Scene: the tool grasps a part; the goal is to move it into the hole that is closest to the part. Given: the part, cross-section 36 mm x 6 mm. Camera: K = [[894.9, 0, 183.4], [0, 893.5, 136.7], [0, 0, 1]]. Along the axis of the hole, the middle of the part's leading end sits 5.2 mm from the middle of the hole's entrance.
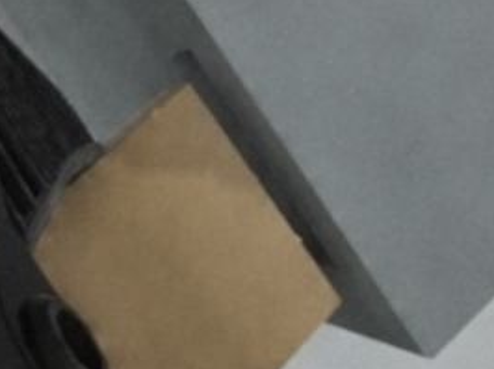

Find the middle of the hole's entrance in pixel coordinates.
(254,162)
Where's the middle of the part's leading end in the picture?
(256,195)
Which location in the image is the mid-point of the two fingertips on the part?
(141,291)
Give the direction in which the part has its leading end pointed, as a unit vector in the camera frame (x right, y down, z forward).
[0.68, -0.61, 0.41]
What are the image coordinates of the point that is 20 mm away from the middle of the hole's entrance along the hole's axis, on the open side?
(145,252)
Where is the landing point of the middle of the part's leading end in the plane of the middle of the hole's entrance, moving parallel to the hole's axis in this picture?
(285,171)
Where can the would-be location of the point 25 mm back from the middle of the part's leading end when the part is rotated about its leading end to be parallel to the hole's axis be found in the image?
(107,321)
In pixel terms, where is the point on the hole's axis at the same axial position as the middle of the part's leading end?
(227,184)
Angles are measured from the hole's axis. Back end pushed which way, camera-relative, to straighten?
Away from the camera.
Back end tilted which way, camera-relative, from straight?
Toward the camera.
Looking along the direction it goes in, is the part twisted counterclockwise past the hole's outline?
No.
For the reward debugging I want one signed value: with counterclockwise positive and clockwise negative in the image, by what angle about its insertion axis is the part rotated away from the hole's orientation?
-1.6°
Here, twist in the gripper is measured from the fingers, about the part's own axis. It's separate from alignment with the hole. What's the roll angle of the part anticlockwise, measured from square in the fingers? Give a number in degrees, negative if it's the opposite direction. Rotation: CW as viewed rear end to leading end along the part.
+0.1
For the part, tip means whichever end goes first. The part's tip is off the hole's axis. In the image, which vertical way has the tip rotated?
Up
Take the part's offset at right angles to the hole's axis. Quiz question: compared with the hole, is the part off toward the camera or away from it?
Toward it
